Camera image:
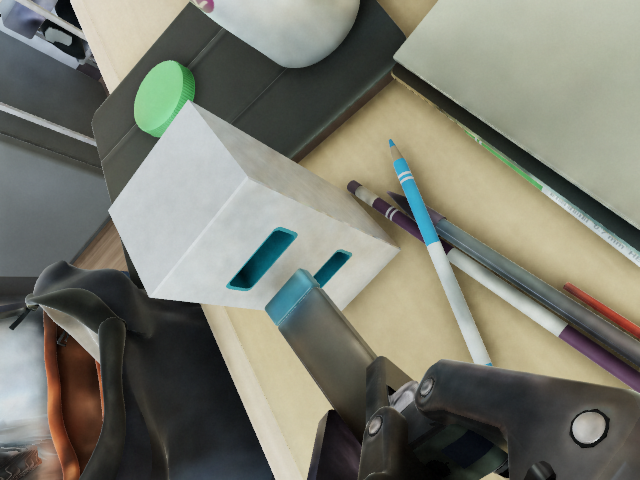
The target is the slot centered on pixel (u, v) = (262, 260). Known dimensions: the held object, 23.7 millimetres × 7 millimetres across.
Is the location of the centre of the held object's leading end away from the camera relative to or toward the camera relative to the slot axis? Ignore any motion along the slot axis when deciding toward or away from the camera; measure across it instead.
Away
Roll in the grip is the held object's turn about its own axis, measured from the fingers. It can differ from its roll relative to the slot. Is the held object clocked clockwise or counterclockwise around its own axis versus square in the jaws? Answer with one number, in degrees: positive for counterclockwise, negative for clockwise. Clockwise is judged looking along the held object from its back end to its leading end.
-1.5
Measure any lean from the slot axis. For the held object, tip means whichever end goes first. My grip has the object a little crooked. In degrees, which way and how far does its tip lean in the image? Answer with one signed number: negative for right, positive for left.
1.9°
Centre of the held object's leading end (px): [284, 288]
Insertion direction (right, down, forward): [-0.54, -0.66, 0.52]
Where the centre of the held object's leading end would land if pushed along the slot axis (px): [277, 277]
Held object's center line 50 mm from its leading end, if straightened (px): [356, 390]
